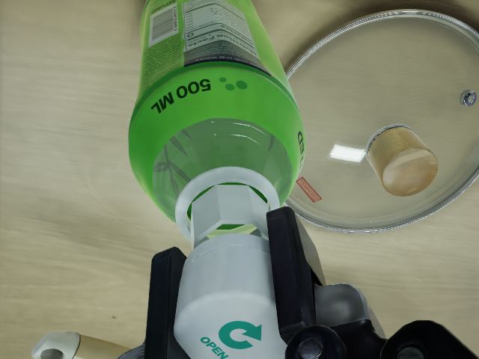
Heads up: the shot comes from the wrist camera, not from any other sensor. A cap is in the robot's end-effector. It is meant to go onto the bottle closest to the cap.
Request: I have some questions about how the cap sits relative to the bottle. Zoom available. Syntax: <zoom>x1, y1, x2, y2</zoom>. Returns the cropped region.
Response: <zoom>140, 189, 310, 359</zoom>
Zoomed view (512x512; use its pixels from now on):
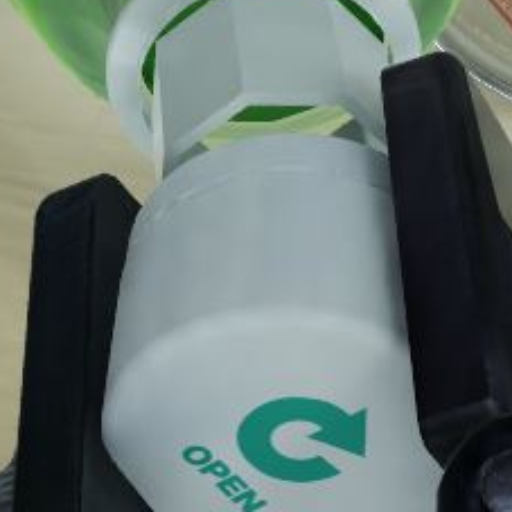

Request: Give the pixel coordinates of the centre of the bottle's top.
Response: (285, 190)

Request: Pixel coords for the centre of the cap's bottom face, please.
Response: (295, 260)

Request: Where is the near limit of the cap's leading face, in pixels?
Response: (276, 130)

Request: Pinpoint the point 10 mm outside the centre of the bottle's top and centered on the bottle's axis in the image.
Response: (297, 266)

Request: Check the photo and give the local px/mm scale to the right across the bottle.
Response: 10.7

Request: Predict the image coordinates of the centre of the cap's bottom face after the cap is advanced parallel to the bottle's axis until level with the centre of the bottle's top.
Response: (285, 192)

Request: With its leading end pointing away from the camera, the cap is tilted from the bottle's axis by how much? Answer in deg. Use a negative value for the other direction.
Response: 1

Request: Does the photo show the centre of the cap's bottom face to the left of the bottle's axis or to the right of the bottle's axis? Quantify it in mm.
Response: 0.0 mm
